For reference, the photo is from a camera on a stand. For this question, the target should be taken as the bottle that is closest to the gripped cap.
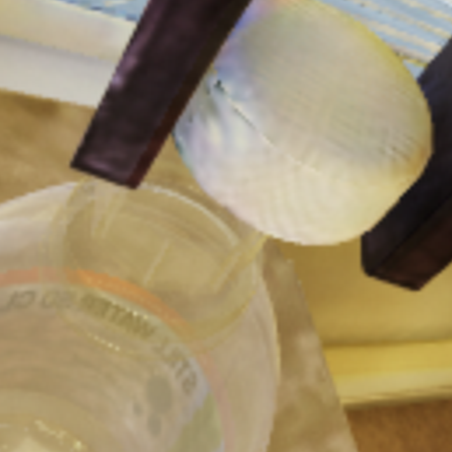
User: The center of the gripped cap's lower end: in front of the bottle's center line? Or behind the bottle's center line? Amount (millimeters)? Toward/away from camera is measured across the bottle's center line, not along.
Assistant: In front, 6 mm
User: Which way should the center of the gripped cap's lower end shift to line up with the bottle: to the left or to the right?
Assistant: Left
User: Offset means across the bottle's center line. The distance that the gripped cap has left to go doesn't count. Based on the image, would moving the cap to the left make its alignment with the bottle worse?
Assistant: No
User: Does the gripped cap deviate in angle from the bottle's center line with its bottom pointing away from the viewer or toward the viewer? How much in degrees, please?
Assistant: Away, 12°
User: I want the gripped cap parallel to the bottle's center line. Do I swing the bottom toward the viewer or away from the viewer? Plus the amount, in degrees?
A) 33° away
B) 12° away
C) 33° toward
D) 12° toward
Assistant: D
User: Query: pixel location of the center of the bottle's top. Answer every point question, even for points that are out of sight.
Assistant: [199, 185]
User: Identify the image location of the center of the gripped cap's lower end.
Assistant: [288, 131]
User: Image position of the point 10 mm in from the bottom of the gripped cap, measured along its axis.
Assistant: [330, 75]
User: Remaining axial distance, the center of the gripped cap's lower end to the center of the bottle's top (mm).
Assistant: 17 mm
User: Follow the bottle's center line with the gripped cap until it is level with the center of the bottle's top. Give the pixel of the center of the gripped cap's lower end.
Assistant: [223, 234]
